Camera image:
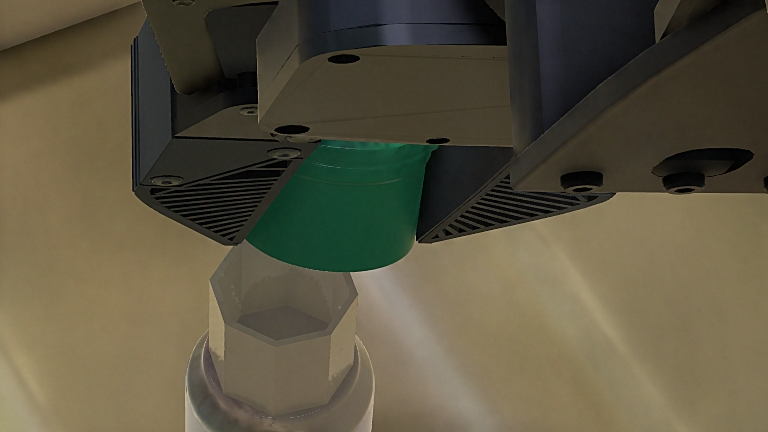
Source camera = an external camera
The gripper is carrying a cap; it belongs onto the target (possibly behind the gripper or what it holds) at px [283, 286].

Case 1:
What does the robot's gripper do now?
Swing the cap's top 4 deg left and 24 deg to the near side, pivoting on its leading end. Shift the cap 7.2 mm left and 2.1 mm to the near side. Then push it straight on.
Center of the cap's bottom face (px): (325, 229)
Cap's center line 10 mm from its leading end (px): (331, 181)
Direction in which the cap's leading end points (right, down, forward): [-0.13, 0.88, 0.46]
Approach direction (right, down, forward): [-0.05, 0.62, 0.78]
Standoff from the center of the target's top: 15.4 mm
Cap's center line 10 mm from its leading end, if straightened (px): (326, 195)
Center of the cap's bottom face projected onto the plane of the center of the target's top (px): (322, 279)
